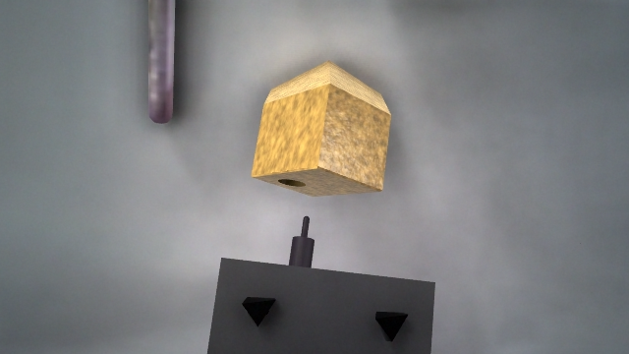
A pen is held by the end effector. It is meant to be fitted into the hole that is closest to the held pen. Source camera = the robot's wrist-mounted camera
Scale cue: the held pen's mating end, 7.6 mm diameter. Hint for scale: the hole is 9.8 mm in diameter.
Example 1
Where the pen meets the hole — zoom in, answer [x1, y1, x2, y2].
[240, 130, 370, 260]
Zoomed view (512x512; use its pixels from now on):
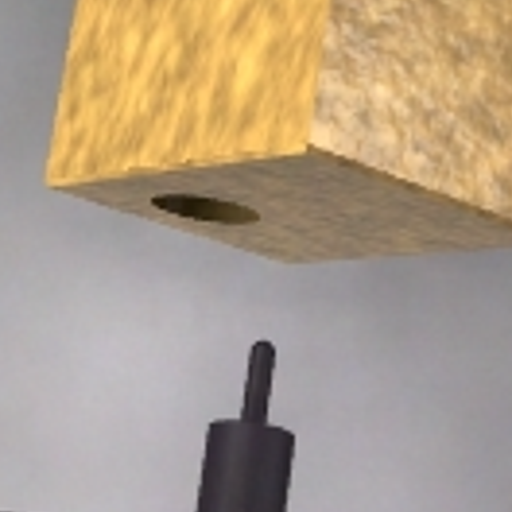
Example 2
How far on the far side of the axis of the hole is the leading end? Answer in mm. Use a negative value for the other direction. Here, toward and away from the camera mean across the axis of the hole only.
0.4
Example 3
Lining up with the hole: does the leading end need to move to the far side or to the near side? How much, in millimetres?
0.4 mm to the near side
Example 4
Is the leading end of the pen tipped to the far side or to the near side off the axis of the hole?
far side
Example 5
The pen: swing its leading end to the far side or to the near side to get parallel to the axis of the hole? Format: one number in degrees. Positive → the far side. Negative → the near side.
-7
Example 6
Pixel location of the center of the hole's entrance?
[205, 209]
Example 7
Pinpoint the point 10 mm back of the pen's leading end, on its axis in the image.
[249, 451]
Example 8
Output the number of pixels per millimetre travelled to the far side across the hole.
2.4
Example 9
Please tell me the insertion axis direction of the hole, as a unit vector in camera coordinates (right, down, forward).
[0.14, -0.96, 0.23]
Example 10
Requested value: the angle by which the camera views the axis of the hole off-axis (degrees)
78
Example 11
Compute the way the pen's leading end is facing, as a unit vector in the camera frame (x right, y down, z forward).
[0.13, -0.93, 0.35]
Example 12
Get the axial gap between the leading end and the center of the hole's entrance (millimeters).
10.7
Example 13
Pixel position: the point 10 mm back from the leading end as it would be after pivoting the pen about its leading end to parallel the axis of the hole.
[247, 453]
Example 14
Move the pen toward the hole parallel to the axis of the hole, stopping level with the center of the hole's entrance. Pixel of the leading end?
[282, 222]
